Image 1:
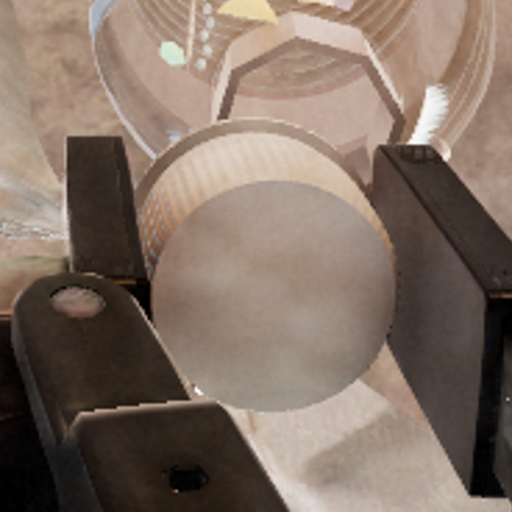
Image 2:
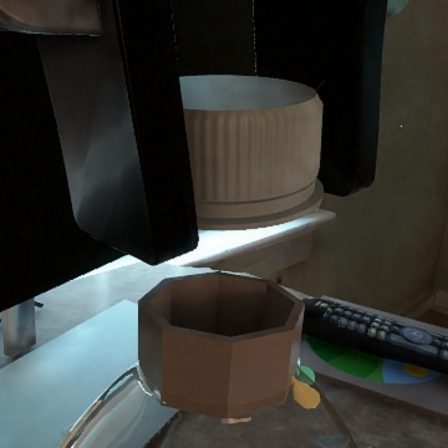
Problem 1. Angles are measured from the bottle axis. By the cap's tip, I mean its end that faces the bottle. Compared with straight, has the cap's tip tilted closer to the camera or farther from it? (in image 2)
Farther from the camera.
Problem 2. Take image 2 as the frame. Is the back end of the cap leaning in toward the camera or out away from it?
toward
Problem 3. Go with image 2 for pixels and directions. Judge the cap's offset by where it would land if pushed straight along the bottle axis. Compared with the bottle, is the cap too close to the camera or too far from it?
Too far
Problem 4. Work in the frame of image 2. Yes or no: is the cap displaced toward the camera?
No
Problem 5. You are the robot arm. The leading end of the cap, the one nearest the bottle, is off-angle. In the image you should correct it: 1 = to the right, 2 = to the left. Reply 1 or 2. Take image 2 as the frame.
2
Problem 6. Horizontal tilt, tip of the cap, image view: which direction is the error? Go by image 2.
Right
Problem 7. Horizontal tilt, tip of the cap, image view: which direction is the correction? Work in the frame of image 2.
Left
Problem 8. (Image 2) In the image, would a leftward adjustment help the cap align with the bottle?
No
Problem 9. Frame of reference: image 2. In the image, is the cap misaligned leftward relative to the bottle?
Yes
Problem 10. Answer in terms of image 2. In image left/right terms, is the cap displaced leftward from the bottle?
Yes
